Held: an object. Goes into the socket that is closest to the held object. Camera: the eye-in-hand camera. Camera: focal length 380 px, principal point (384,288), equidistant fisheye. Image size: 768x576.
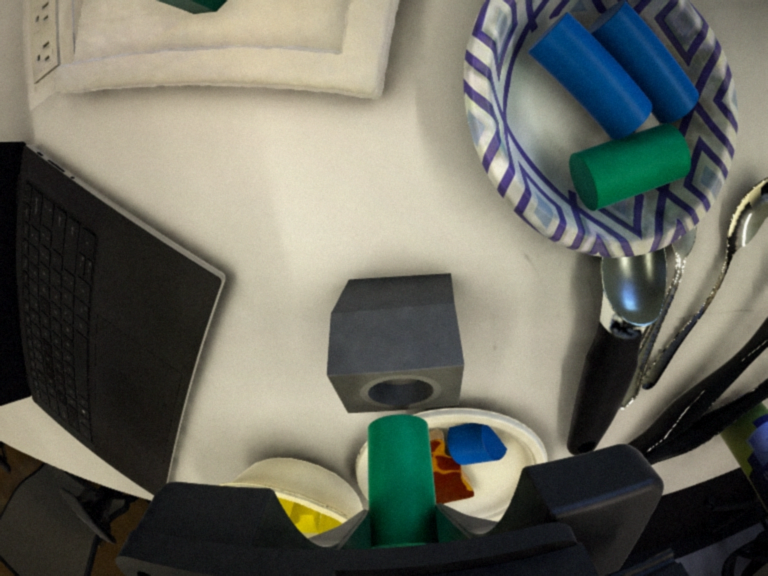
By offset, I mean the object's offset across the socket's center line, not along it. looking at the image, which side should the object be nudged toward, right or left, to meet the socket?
right
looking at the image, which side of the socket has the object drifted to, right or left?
left
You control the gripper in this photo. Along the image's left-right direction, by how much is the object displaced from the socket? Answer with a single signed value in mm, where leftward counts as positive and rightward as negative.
+2 mm
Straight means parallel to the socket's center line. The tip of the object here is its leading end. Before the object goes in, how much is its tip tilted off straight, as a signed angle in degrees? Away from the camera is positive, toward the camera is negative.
+7°
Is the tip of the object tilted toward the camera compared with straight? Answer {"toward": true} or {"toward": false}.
{"toward": false}
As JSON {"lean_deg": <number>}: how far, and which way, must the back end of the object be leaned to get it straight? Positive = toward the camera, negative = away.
{"lean_deg": -7}
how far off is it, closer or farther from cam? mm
farther, 11 mm
